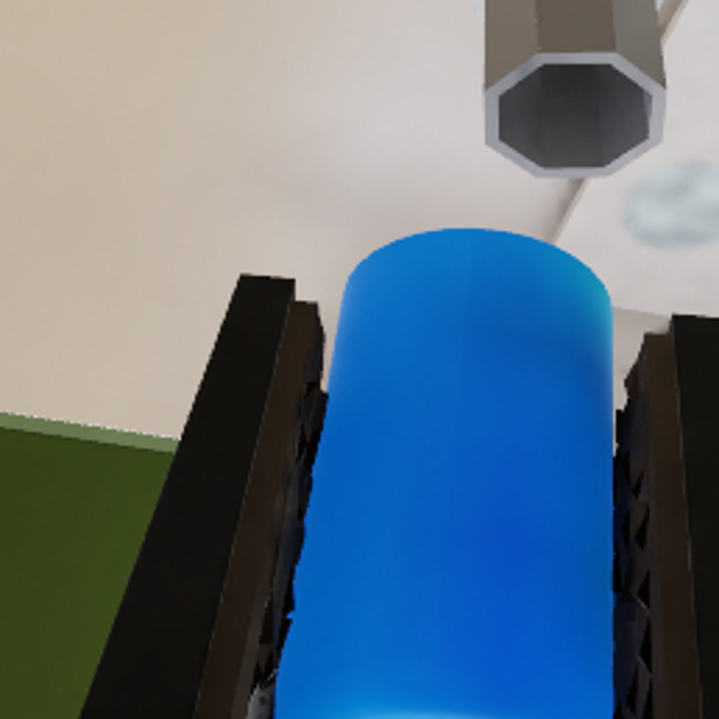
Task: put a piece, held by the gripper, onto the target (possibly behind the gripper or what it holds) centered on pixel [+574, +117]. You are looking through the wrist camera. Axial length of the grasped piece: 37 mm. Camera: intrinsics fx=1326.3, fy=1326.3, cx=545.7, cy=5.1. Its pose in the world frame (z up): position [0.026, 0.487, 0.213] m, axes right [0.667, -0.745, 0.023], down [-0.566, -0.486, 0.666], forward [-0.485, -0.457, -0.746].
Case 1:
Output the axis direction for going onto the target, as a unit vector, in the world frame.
[0.00, 0.00, -1.00]
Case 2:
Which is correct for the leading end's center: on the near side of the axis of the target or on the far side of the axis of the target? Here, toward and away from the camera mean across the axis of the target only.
Far side
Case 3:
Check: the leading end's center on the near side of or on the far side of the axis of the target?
Far side
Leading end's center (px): (478, 307)
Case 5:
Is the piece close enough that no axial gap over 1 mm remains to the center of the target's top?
No
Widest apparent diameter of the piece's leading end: 269 px
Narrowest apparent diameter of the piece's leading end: 150 px
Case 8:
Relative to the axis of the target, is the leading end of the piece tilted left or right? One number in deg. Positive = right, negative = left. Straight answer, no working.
+3
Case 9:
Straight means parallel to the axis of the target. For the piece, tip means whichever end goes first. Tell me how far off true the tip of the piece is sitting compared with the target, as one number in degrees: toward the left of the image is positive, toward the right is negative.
-3°
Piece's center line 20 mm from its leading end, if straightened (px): (474, 521)
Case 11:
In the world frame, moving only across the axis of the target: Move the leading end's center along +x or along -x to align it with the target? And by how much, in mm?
10 mm +x
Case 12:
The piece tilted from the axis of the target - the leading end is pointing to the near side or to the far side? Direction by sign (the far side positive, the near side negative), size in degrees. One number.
-2
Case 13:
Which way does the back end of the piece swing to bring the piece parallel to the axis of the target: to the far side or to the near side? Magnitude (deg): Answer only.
2 degrees to the near side
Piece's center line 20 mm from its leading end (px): (459, 526)
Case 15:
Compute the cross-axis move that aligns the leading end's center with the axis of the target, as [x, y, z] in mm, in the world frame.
[9.5, -3.9, 0.0]
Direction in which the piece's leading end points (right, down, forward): [0.03, -0.69, 0.72]
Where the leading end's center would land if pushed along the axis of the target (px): (480, 150)
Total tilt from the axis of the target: 4 degrees
